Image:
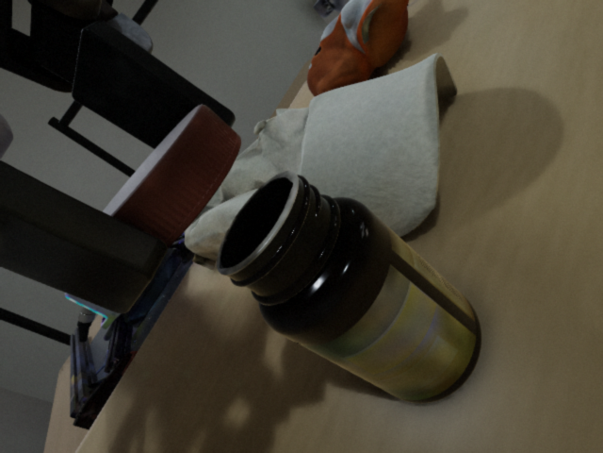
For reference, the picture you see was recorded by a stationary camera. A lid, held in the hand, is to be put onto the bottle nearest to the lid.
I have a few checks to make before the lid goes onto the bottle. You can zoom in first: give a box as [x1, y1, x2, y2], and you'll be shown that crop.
[90, 50, 450, 410]
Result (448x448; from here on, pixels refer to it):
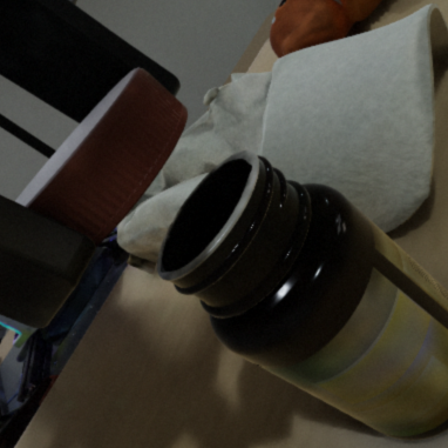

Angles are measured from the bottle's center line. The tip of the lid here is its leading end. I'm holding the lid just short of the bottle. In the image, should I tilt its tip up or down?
Up

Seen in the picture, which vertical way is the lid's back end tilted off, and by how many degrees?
Up, 3°

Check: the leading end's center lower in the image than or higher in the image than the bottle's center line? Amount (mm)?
Lower, 6.5 mm

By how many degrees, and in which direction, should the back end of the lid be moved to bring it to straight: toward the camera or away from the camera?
3°, away from the camera

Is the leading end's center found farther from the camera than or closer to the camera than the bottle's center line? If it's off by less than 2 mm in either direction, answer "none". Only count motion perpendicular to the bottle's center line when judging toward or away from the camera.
Closer

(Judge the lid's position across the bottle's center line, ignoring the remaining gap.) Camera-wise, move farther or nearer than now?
Farther
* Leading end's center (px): [114, 187]
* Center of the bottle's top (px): [203, 211]
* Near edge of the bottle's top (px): [230, 226]
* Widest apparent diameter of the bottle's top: 157 px
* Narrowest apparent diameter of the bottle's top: 51 px
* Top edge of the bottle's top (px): [247, 148]
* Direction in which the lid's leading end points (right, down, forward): [0.66, 0.58, 0.48]
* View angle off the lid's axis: 79°
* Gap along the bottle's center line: 19.3 mm
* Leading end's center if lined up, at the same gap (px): [131, 159]
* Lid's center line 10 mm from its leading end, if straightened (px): [66, 155]
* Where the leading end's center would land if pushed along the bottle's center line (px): [193, 240]
